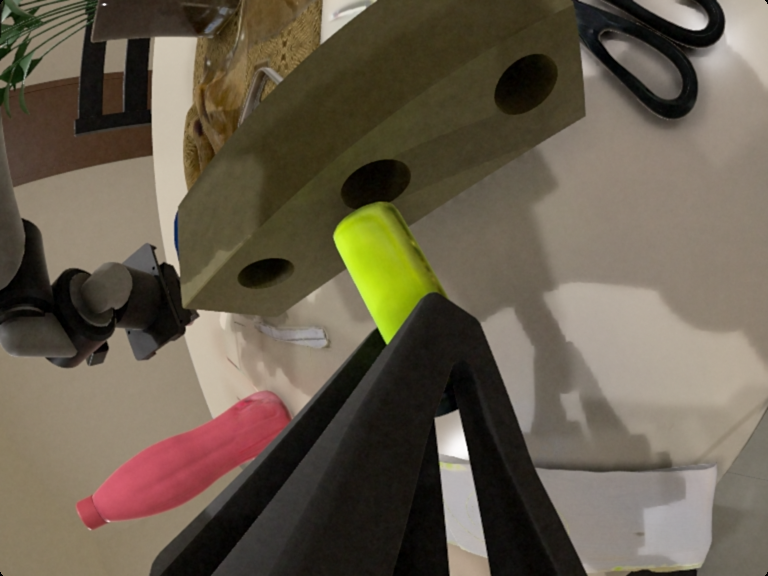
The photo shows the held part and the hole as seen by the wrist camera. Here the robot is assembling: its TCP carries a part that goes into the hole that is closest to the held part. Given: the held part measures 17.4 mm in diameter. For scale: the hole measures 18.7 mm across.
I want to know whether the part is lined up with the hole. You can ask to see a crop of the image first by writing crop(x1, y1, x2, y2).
crop(170, 70, 570, 470)
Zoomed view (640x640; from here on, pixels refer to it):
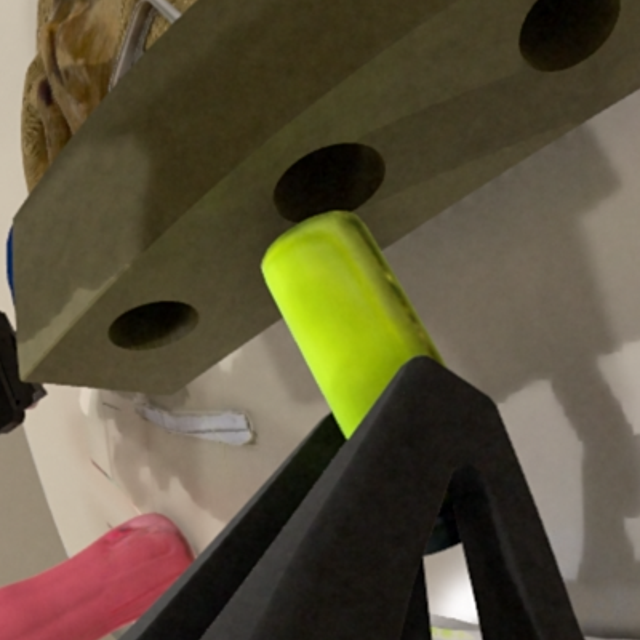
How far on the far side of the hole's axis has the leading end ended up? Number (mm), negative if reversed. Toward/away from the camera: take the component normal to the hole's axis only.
+2.2
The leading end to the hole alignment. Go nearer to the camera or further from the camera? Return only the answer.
Nearer
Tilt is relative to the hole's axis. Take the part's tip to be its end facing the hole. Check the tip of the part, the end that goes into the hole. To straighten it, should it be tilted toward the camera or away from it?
Away from it
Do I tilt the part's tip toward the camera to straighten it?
No.
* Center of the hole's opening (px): x=330, y=186
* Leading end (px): x=309, y=241
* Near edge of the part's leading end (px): x=298, y=220
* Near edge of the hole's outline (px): x=316, y=149
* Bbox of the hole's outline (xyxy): [272, 142, 385, 224]
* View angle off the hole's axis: 53°
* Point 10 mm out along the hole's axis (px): x=353, y=235
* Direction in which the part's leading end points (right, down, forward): [-0.46, -0.87, 0.19]
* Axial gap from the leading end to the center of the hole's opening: 6.6 mm
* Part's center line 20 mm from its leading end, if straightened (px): x=355, y=355
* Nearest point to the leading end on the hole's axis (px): x=344, y=217
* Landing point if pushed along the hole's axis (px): x=296, y=209
